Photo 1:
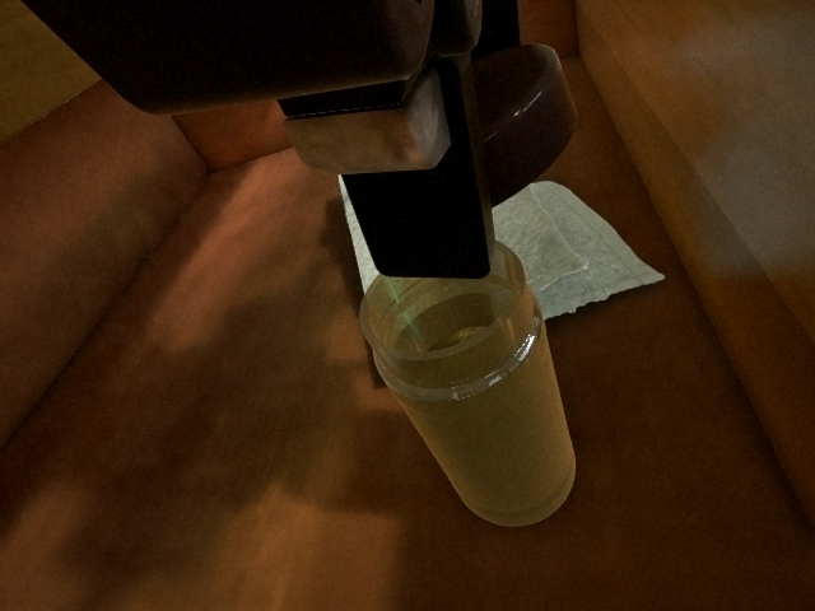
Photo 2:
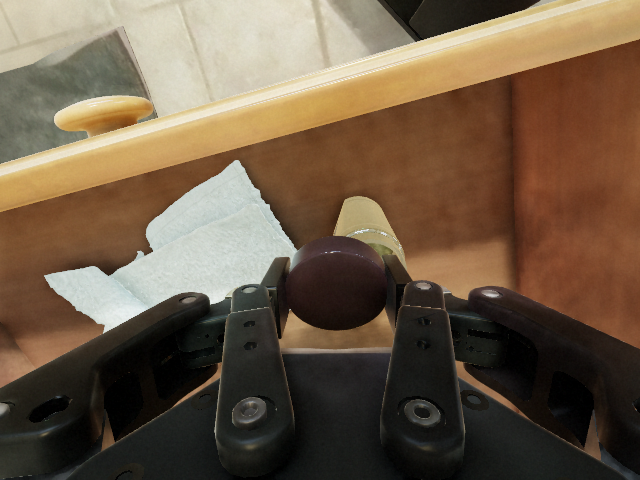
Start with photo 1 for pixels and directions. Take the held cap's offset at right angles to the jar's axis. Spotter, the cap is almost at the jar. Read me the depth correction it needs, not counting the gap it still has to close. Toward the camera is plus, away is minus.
+11.9 mm
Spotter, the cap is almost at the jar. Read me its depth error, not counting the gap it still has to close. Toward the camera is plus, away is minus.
-11.9 mm
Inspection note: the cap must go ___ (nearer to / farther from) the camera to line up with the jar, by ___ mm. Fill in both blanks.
Nearer to, 11.9 mm
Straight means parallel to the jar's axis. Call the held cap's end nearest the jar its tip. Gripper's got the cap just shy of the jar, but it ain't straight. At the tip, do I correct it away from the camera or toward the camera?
Away
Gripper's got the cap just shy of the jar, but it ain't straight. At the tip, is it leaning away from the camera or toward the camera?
Toward
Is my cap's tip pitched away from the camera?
No.
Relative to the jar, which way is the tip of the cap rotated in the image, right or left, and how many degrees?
Right, 10 degrees
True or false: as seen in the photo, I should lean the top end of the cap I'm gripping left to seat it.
False
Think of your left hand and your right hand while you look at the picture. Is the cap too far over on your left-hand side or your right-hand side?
It's too far over on the right-hand side.
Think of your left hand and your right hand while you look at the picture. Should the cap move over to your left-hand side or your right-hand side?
It should move over to the left-hand side.
